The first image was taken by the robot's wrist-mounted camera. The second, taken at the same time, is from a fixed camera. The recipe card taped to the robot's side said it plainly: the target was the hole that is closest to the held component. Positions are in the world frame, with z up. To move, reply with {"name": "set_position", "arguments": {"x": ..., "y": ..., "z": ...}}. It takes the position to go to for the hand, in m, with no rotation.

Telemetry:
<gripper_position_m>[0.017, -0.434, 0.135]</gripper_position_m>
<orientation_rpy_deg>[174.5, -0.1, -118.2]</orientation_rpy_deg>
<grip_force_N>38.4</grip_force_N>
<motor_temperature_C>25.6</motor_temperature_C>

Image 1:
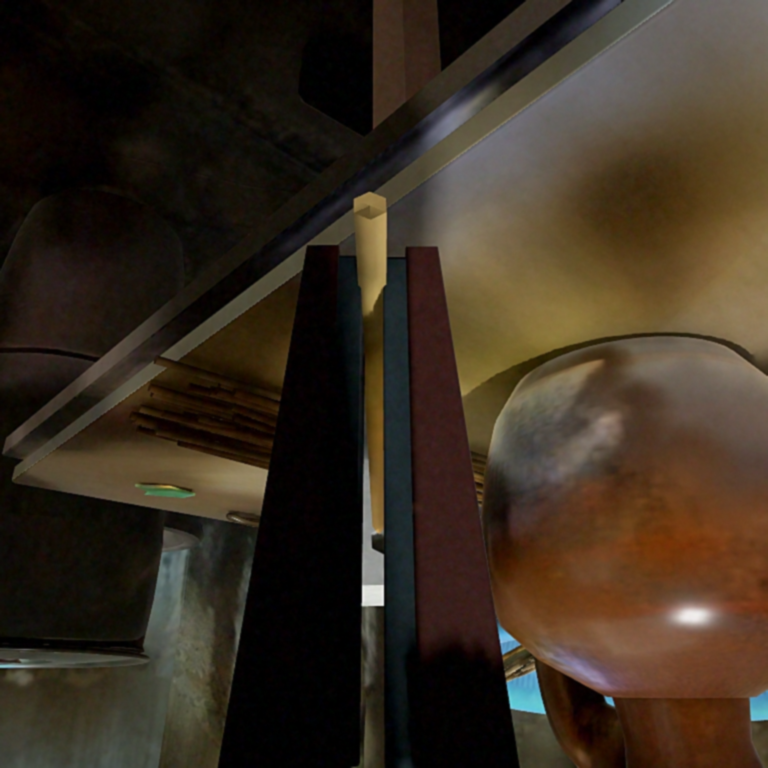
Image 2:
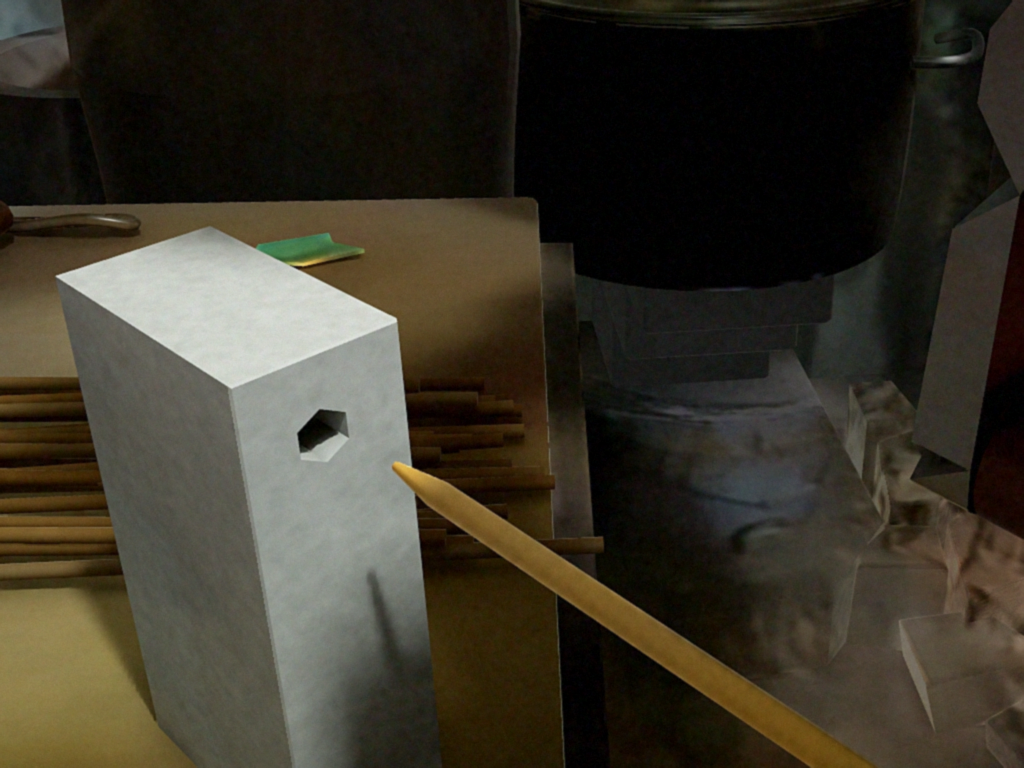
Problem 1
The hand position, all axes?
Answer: [0.017, -0.434, 0.135]

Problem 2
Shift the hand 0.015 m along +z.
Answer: {"name": "set_position", "arguments": {"x": 0.017, "y": -0.434, "z": 0.150}}
